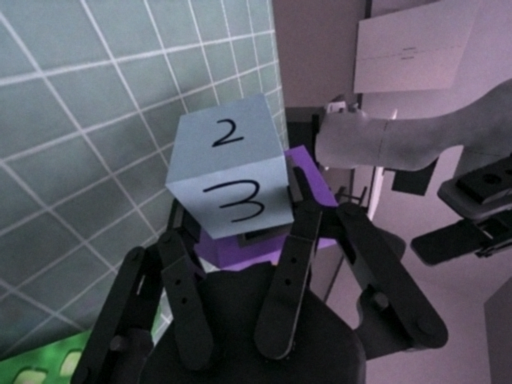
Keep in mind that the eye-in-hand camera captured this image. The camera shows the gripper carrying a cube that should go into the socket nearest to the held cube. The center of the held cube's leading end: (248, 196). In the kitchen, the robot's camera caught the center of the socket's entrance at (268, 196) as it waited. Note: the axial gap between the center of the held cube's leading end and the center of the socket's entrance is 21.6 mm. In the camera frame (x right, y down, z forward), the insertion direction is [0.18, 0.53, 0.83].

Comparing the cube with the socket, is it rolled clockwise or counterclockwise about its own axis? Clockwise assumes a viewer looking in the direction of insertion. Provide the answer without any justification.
clockwise
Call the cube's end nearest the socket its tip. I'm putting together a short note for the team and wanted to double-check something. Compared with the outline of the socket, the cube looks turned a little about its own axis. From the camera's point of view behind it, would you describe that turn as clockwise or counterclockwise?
Clockwise
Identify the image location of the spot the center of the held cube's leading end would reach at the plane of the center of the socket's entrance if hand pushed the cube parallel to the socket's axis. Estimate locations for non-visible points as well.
(253, 207)
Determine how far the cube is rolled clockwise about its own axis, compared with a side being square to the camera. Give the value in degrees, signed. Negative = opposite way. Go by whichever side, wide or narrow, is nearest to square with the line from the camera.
12
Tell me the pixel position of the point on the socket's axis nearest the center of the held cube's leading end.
(265, 184)
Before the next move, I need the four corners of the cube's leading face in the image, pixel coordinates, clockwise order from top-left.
(214, 176), (276, 160), (293, 222), (212, 239)
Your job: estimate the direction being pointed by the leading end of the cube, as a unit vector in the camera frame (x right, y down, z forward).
[0.21, 0.60, 0.77]
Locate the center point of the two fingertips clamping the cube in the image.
(238, 182)
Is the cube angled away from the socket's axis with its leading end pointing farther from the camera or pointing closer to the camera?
closer
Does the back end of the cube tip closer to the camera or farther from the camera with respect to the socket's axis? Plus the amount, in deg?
farther, 6 degrees
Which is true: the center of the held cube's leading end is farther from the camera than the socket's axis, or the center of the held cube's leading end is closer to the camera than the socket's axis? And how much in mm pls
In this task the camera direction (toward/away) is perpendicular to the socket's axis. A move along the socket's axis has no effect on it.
closer, 6 mm
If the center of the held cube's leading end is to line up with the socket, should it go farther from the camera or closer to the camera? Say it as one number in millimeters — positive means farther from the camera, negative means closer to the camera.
6
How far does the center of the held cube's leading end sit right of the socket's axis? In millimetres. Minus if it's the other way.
-17
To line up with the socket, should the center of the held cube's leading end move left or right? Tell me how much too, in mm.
right, 17 mm
